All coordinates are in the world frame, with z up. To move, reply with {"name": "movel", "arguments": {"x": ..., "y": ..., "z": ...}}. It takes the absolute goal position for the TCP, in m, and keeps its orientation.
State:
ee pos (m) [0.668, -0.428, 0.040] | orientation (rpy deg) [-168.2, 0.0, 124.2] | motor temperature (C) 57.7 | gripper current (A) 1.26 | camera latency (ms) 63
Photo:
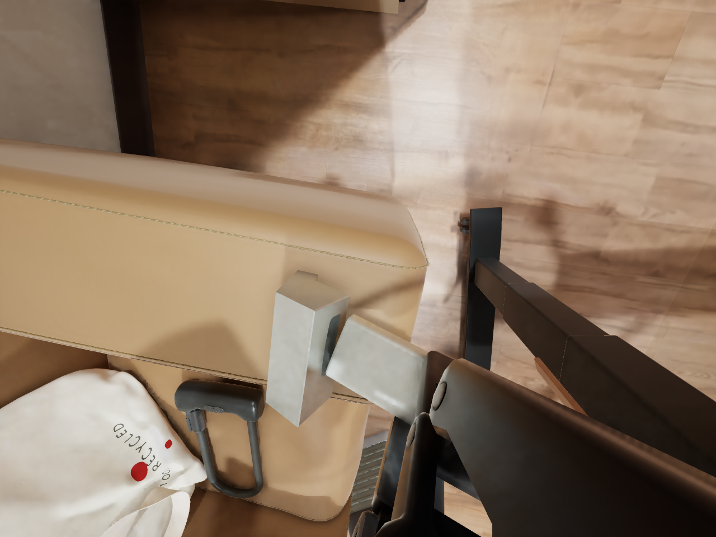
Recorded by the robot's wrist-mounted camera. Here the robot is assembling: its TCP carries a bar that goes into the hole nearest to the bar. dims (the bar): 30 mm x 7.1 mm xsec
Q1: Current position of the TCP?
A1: [0.668, -0.428, 0.040]
